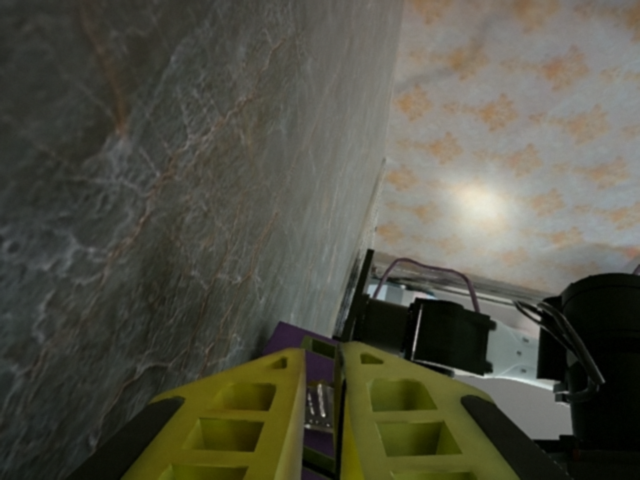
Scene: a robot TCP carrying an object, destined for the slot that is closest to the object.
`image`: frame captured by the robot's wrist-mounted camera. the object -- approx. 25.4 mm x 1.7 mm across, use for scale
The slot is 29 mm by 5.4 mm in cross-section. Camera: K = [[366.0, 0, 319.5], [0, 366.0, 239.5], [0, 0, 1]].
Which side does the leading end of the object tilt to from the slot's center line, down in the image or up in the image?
up
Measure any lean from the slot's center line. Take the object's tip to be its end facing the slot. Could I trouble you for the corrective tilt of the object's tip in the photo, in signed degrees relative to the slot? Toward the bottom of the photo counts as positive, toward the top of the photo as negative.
+4°
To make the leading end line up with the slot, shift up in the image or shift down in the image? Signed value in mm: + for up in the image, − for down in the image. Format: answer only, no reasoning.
-7.7
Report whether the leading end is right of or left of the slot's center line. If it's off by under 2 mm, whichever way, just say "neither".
right
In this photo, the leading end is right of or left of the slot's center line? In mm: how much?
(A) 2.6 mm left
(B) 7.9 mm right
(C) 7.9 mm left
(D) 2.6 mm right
B
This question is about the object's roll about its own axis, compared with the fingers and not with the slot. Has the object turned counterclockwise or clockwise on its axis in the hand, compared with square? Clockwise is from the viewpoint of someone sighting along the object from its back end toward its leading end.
clockwise
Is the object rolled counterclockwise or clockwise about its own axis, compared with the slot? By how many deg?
counterclockwise, 12 degrees
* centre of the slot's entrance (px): (303, 456)
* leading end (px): (325, 430)
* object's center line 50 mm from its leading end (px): (322, 383)
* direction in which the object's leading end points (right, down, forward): [0.03, 0.64, 0.77]
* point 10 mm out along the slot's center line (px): (301, 448)
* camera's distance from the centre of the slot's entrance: 14.7 cm
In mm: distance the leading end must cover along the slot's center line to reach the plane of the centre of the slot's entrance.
Hard to tell from nearly end-on: about 0 to 7 mm. A side view would settle it.
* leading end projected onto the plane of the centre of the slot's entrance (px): (325, 431)
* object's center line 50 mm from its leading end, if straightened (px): (324, 371)
